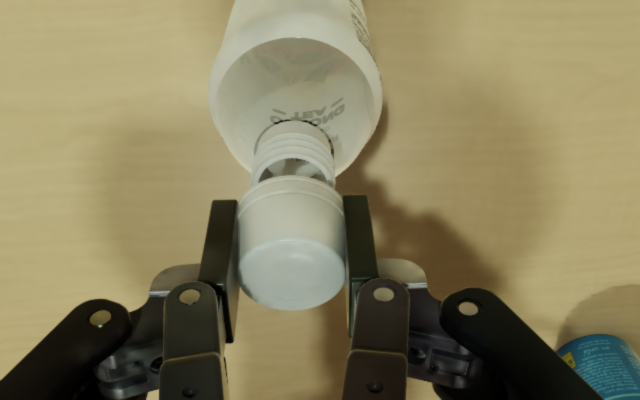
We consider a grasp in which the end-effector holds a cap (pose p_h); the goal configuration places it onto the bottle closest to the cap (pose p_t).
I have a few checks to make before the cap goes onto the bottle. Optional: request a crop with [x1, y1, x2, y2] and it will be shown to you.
[170, 100, 380, 310]
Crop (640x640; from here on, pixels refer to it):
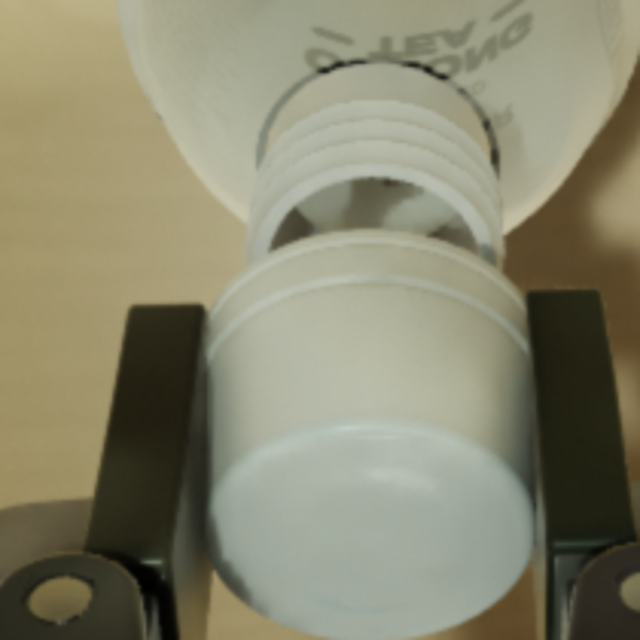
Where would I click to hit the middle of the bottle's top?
[374, 268]
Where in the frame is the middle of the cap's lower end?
[371, 357]
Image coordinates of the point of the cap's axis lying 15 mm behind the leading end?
[370, 472]
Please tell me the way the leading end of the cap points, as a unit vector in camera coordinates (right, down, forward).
[-0.03, -0.68, 0.74]
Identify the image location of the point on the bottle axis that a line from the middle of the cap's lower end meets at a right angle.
[371, 355]
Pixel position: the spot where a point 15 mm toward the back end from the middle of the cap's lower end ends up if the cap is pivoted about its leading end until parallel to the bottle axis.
[368, 454]
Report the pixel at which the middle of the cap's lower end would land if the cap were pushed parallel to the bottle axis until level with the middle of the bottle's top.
[374, 269]
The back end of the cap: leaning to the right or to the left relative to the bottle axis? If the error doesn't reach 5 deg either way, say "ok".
ok
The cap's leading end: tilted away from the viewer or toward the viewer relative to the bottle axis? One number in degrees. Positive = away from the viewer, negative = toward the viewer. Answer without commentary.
-8
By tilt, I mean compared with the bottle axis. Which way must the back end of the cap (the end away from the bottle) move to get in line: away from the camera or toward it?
Toward it
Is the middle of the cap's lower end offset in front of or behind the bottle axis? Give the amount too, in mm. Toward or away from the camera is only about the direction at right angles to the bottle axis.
0.1 mm behind
